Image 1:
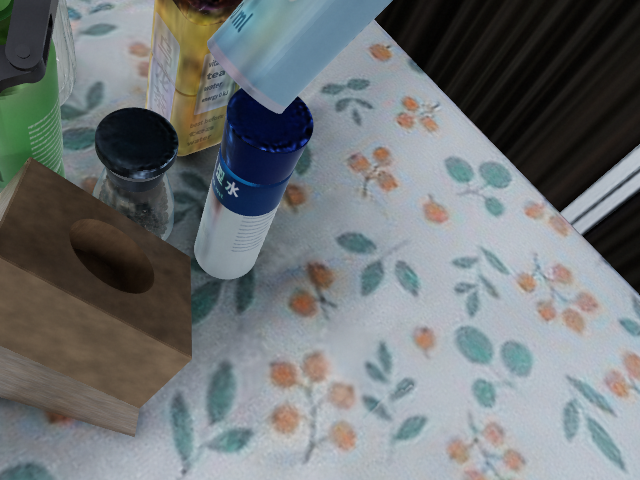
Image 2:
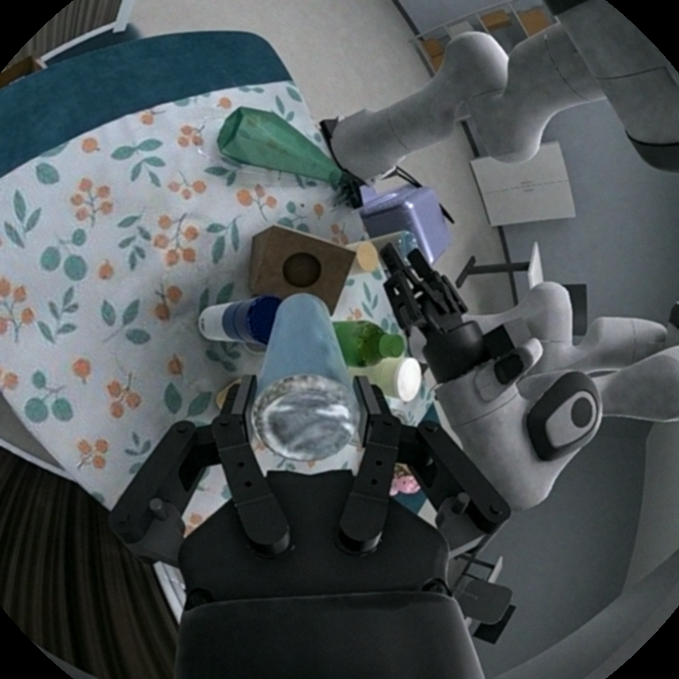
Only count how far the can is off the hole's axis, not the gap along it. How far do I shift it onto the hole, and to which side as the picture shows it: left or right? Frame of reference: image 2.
0.9 mm to the right
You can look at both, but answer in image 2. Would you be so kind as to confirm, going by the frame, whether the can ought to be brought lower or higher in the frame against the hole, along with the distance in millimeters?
Higher, 20.5 mm
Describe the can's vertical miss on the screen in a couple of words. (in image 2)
Too far down
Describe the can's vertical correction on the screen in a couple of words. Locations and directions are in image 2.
Move it up
